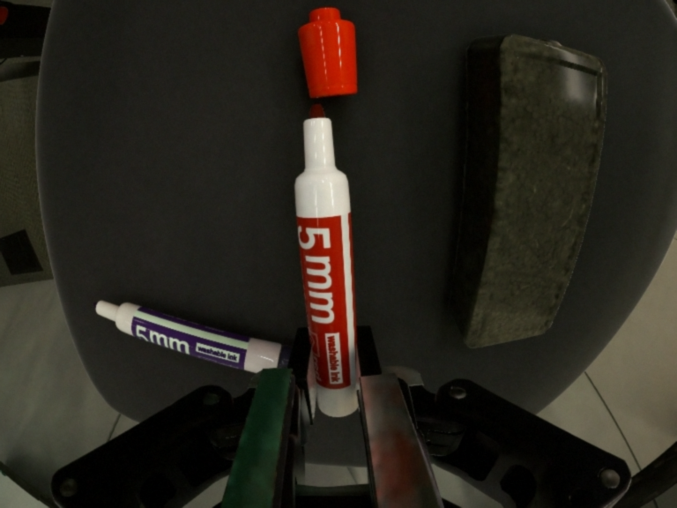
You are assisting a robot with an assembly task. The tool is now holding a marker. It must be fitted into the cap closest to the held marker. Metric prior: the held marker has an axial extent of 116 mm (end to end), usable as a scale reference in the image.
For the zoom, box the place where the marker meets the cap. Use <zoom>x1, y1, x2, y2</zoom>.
<zoom>250, 70, 380, 200</zoom>
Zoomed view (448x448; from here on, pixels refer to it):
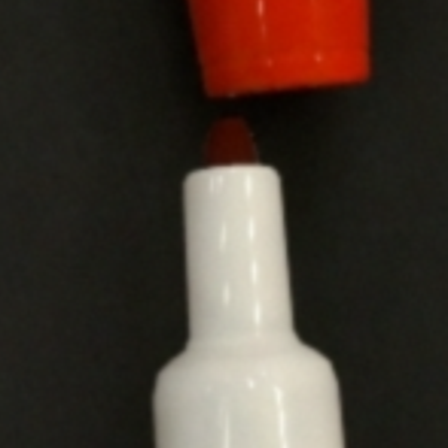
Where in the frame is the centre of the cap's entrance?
[288, 88]
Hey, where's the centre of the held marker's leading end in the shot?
[227, 119]
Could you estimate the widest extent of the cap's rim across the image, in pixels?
144 px
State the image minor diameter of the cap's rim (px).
3 px
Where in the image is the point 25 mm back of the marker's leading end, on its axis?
[245, 385]
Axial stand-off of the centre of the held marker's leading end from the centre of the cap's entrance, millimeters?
2.4 mm
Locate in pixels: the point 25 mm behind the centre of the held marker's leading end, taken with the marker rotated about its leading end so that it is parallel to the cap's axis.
[259, 375]
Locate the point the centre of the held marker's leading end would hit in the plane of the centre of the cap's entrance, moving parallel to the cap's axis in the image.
[224, 95]
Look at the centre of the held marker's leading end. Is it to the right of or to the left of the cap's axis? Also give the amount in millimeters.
Left, 5.9 mm
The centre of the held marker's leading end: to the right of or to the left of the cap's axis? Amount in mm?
Left, 5.9 mm
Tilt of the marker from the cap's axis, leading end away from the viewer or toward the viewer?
Away
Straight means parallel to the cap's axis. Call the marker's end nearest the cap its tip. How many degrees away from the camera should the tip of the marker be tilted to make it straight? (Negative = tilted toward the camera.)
-12°
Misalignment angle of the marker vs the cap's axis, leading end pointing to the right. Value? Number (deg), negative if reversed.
3
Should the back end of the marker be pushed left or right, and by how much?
Right, 3°
